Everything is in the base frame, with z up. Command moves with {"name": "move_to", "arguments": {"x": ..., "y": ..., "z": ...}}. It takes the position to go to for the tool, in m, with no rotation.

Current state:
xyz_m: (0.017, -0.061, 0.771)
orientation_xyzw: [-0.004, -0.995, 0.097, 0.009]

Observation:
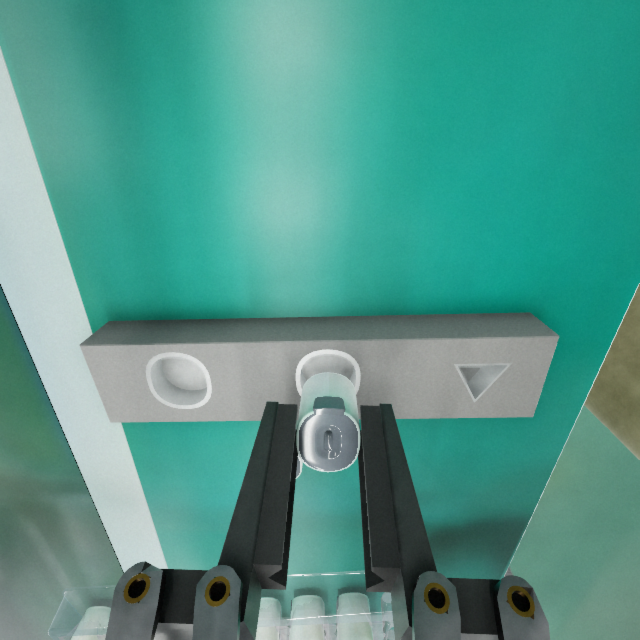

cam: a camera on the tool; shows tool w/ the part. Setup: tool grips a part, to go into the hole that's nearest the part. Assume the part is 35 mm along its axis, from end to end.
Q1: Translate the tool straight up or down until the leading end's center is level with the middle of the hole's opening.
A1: {"name": "move_to", "arguments": {"x": 0.017, "y": -0.061, "z": 0.761}}

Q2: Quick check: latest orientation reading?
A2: [-0.004, -0.995, 0.097, 0.009]
